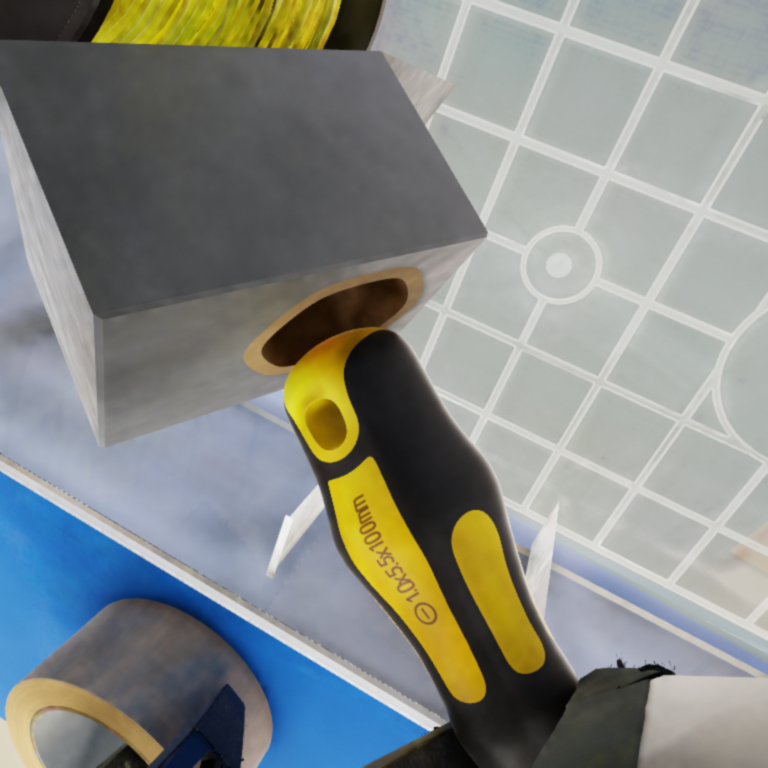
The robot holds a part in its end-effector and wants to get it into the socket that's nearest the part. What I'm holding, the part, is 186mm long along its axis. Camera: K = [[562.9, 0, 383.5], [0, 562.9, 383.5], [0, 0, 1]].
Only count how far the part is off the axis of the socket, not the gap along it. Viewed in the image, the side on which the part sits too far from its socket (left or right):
Left

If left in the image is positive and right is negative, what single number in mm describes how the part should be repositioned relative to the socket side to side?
-2.2 mm

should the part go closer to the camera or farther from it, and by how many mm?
closer to the camera, 4.7 mm

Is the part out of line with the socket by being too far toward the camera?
No

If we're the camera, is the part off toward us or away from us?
away from us
